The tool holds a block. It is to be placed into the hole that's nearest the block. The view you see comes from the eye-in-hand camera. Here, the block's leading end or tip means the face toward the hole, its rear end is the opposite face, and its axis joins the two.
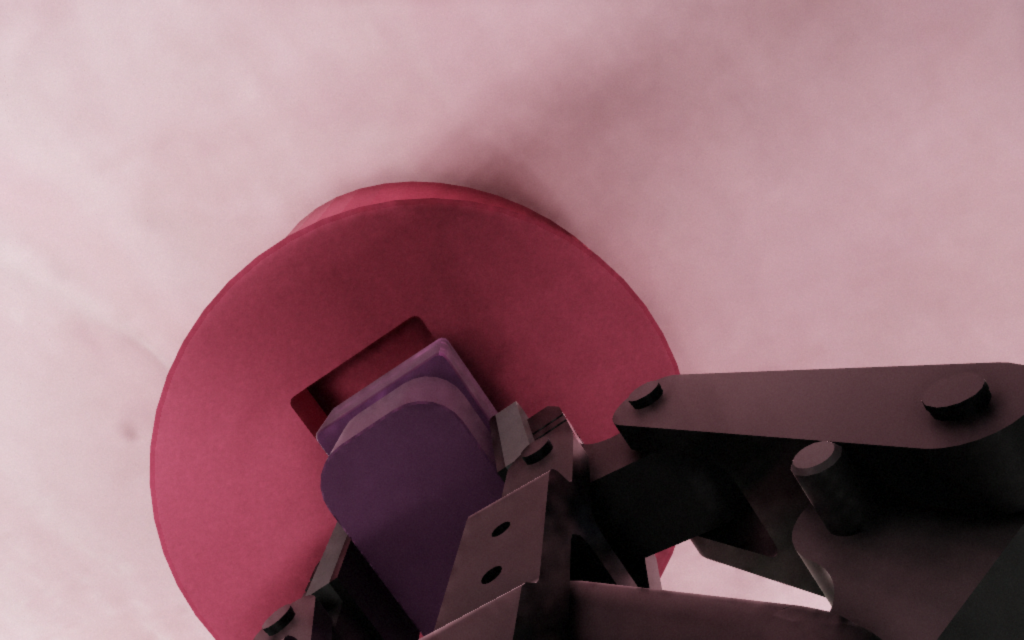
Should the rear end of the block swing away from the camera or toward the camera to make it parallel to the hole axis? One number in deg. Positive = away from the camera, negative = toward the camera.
-0.9
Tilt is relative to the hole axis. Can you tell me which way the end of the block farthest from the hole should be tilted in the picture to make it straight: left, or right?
Right
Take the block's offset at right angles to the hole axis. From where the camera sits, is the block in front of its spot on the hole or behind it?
behind
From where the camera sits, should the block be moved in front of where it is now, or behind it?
in front
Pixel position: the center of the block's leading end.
(464, 483)
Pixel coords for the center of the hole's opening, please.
(435, 471)
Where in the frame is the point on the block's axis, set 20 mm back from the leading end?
(464, 518)
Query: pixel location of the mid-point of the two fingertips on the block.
(456, 506)
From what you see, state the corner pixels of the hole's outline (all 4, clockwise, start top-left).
(287, 400), (416, 312), (572, 537), (453, 622)
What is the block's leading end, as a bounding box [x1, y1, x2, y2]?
[328, 334, 593, 623]
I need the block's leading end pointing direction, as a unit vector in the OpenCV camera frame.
[-0.06, -0.14, 0.99]
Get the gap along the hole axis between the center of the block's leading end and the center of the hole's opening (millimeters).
3 mm
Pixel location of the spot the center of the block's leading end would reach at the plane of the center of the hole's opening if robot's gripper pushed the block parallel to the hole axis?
(463, 479)
